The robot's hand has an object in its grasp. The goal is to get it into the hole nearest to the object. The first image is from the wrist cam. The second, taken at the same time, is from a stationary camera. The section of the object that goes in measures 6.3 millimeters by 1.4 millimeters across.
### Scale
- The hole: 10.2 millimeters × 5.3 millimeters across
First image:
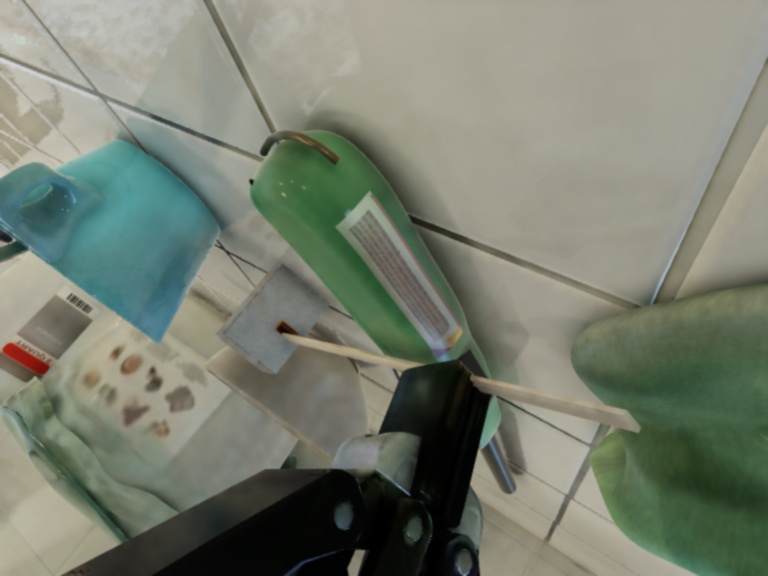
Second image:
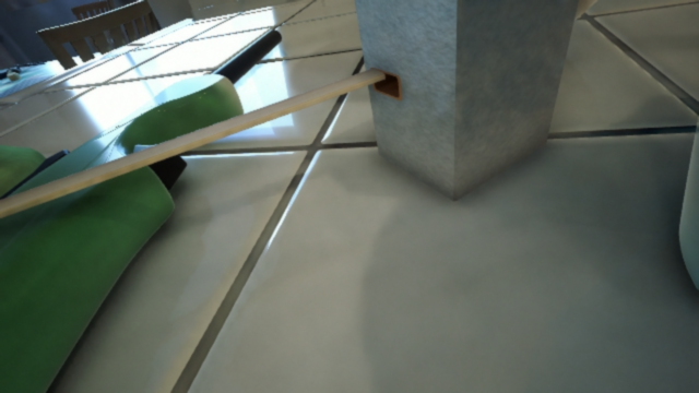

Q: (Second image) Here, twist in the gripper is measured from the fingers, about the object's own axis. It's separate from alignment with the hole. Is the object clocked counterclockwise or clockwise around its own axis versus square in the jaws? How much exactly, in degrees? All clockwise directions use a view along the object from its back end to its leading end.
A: clockwise, 1°
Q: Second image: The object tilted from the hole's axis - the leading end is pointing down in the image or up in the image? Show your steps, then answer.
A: Leading end at (379, 73)
50 mm back along its center line: (176, 145)
If it were straight, that would be at (178, 160)
The difference has a component of 15.9 px up in the image
At about 5.07 px/mm, that's 15.9 / 5.07 = 3.1 mm
Its back end leans asin(3.1 / 50) = 4° that way, so its leading end points down in the image
So: down
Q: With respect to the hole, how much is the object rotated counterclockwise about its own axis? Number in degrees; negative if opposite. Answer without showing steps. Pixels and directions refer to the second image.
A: 0
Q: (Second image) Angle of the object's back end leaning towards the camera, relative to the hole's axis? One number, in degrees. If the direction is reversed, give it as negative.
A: -9
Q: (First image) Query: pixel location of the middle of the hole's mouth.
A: (287, 331)
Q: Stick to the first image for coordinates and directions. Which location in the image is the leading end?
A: (286, 337)
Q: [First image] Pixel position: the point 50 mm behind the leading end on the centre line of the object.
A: (332, 348)
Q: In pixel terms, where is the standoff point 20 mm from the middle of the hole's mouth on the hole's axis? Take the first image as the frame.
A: (297, 330)
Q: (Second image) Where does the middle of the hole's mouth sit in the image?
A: (385, 83)
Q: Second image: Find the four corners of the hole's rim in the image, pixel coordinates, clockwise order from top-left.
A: (372, 69), (397, 77), (399, 98), (375, 89)
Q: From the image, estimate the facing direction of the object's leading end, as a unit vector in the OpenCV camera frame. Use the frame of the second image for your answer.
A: [0.91, -0.39, 0.18]
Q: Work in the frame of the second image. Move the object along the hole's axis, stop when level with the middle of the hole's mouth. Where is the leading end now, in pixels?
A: (380, 72)
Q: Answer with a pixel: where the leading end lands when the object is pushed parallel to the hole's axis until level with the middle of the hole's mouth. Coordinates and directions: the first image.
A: (286, 337)
